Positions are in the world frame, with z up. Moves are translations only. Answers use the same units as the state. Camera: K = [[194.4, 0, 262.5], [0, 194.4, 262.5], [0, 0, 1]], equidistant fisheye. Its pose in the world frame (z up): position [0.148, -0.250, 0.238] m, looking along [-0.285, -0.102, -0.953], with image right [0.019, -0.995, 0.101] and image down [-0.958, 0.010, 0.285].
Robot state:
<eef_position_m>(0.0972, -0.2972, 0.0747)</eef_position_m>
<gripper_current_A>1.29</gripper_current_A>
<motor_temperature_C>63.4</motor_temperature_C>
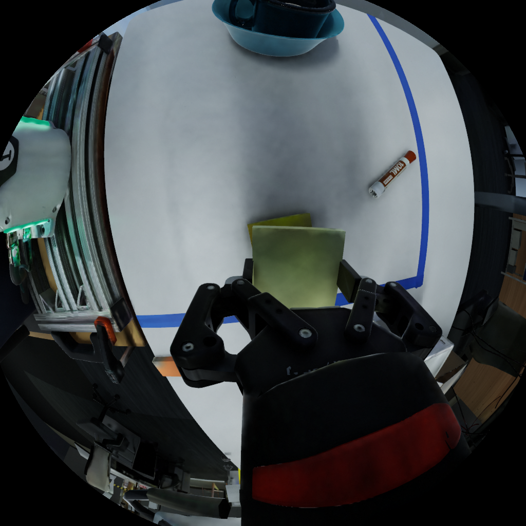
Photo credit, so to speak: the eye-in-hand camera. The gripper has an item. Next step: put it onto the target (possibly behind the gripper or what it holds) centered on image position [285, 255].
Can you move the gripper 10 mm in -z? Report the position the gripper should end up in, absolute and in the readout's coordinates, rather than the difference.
(0.0972, -0.2972, 0.0647)
